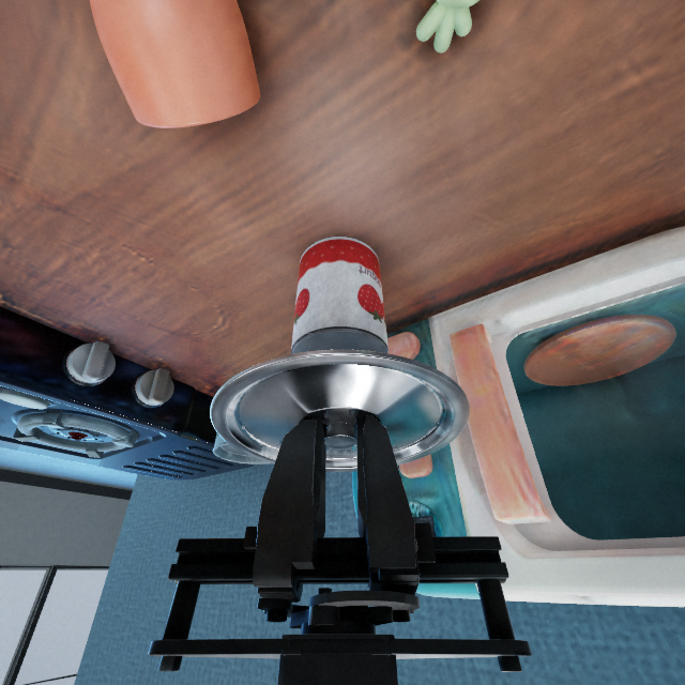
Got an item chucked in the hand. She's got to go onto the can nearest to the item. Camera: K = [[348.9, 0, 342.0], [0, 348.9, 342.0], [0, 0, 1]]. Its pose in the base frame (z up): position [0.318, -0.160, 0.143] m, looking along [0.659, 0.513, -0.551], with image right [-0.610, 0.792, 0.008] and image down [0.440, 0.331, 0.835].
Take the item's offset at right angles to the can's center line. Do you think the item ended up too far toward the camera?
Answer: Yes

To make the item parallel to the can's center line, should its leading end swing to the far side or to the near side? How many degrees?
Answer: near side, 6 degrees

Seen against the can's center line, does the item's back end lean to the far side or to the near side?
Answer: near side

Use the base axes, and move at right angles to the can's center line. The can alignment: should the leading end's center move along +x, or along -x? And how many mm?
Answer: +x, 3 mm

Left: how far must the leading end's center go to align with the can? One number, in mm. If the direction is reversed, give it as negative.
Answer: 0

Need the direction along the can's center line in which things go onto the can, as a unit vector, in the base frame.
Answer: [0.00, 0.00, -1.00]

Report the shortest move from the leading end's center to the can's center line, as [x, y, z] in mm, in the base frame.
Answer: [3.1, 2.4, 0.0]

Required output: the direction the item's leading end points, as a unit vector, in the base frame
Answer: [0.08, 0.06, -0.99]

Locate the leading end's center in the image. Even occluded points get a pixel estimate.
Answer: (340, 419)

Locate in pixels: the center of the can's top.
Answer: (340, 359)

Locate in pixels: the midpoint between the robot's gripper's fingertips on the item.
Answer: (340, 433)

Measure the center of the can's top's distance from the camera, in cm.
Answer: 16.1 cm

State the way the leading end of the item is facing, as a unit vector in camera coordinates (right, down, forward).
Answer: [-0.01, -0.77, 0.63]

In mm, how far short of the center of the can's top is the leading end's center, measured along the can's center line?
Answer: 31 mm

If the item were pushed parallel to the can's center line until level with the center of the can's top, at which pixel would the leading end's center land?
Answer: (340, 355)

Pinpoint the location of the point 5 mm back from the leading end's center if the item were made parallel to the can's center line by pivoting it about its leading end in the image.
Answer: (340, 432)

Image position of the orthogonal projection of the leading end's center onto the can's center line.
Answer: (340, 423)
